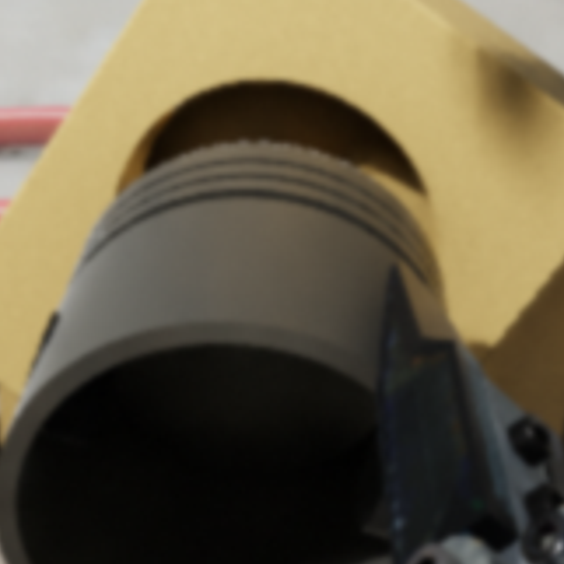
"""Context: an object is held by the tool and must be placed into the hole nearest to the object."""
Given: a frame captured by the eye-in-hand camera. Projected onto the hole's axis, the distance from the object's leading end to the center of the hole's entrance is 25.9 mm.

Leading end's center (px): (261, 306)
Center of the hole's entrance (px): (271, 243)
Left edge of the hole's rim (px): (111, 234)
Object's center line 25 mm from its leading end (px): (247, 400)
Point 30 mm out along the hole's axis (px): (227, 303)
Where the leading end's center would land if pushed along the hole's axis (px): (295, 254)
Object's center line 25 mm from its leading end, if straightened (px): (218, 369)
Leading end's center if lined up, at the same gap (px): (234, 294)
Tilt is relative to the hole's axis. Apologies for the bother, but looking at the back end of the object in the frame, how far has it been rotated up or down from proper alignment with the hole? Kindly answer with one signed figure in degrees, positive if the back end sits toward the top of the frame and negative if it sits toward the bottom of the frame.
-11°
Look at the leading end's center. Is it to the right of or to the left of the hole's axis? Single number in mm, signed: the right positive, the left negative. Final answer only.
+4.6
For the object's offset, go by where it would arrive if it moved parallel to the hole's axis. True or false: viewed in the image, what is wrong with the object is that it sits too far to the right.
True
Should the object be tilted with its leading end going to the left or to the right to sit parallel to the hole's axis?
Right
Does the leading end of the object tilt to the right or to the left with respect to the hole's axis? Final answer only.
Left
